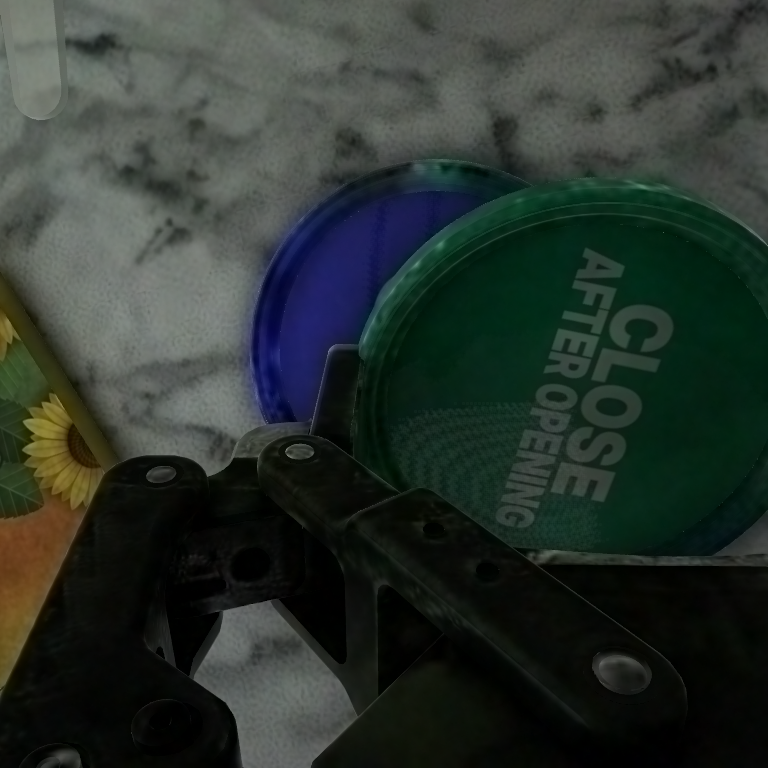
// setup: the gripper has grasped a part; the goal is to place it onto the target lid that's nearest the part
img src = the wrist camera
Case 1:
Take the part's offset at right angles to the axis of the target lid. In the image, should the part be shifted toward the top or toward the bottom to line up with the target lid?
Toward the top
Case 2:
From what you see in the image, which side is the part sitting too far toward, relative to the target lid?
The right
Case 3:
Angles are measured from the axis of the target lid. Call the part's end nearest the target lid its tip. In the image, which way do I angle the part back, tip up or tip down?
Tip down
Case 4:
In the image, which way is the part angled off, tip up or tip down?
Tip up
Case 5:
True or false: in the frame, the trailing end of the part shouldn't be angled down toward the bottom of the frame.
True
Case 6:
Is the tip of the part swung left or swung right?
It's swung left.
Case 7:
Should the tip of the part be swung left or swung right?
It should be swung right.
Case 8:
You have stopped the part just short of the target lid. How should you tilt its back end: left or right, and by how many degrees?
Left, 9°
